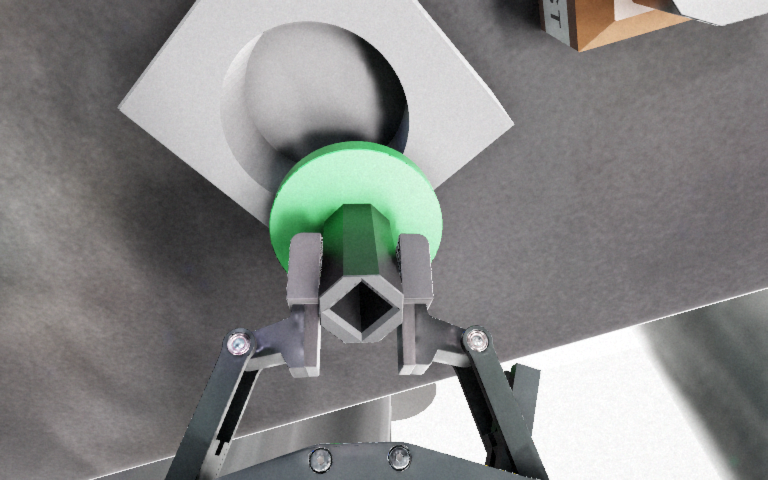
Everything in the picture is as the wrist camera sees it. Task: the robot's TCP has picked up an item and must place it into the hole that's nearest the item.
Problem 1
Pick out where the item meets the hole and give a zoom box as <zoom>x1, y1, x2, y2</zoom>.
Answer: <zoom>110, 0, 580, 470</zoom>
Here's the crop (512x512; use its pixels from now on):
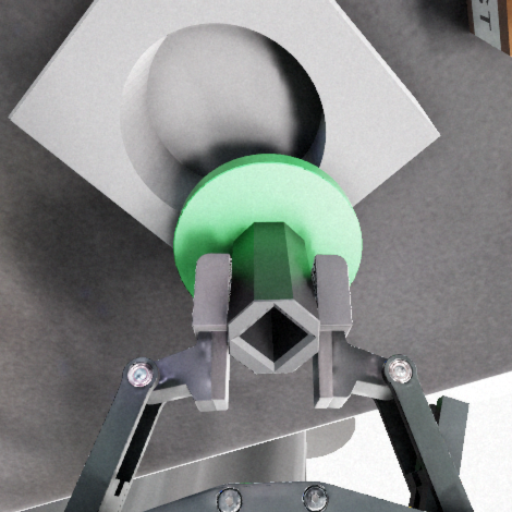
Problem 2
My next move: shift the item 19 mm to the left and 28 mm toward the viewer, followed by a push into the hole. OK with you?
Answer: No. Swing the item's rear end 4 deg to the left and 5 deg away from the viewer, pivoting on its leading end. Then make that move, and push it straight in.
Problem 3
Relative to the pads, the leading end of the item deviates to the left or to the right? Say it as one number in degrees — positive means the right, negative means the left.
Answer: 0
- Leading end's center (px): (268, 241)
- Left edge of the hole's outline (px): (119, 109)
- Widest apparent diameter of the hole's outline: 212 px
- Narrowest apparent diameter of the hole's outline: 195 px
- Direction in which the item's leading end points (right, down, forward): [-0.08, -0.48, 0.87]
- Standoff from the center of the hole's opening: 4 mm
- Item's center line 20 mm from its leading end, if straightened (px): (264, 279)
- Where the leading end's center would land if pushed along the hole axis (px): (269, 234)
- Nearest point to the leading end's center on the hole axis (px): (221, 139)
